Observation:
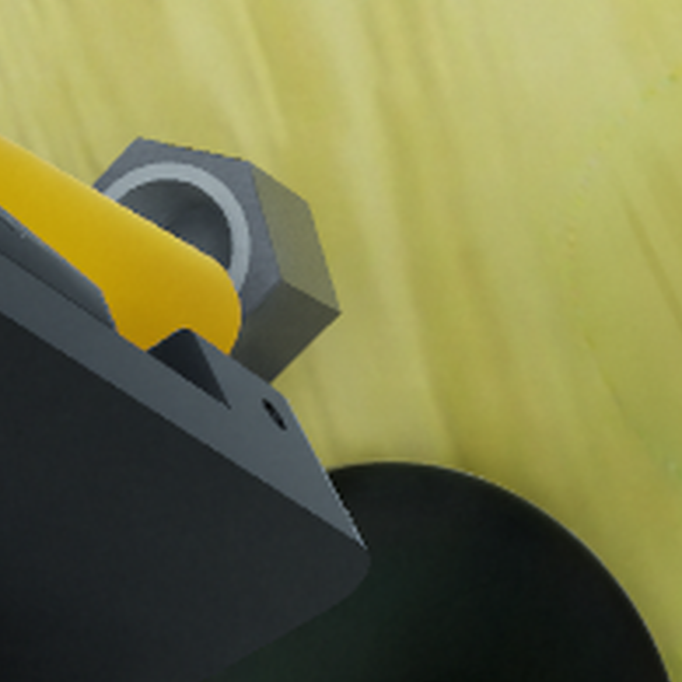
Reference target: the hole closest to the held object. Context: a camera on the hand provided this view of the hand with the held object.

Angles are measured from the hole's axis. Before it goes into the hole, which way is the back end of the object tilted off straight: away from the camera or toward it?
The back end is tilted 7° away from the camera.
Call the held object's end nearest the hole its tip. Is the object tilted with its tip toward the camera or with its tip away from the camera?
It's tilted 7° with its tip toward the camera.
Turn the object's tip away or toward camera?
away
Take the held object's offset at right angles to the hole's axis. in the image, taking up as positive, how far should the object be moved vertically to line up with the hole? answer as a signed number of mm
+10.4 mm
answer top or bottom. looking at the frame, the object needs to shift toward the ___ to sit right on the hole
top
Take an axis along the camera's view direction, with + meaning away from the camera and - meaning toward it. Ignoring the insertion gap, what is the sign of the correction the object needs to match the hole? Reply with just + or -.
+
